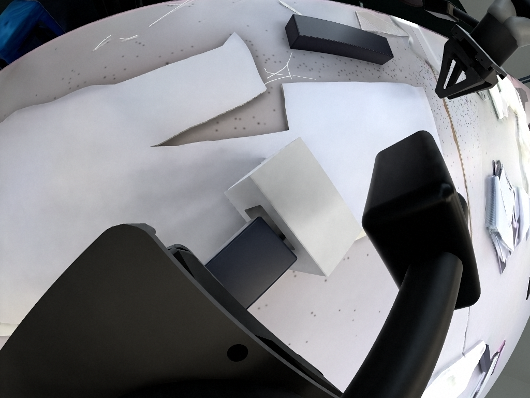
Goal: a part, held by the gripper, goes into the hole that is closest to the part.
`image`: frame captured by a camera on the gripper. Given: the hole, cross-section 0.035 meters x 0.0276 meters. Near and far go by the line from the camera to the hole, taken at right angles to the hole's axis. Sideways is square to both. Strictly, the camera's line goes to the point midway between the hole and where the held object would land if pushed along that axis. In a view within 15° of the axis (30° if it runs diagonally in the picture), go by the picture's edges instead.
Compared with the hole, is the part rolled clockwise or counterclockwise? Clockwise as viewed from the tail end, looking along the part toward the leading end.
Counterclockwise
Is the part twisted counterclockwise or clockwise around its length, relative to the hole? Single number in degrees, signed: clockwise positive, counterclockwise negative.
-8
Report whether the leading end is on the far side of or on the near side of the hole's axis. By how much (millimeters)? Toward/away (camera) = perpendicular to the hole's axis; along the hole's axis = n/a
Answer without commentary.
1.5 mm to the near side
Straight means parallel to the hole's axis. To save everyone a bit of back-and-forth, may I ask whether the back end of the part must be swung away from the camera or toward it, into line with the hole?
Toward
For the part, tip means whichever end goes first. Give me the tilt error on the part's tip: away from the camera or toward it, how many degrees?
Toward the camera, 7°
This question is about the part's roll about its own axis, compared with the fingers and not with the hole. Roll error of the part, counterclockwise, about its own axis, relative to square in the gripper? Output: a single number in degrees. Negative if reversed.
+8
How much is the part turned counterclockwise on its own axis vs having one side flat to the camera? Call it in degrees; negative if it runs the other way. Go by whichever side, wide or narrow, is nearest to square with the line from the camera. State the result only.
-11
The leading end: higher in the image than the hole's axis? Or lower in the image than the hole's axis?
Lower
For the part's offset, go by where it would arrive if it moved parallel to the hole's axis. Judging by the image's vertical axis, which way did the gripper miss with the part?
Down
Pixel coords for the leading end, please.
[273, 237]
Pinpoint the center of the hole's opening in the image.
[268, 229]
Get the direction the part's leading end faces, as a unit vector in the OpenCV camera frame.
[0.71, -0.63, 0.32]
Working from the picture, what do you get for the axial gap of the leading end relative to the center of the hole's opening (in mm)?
2.4
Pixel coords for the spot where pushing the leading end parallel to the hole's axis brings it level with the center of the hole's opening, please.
[275, 235]
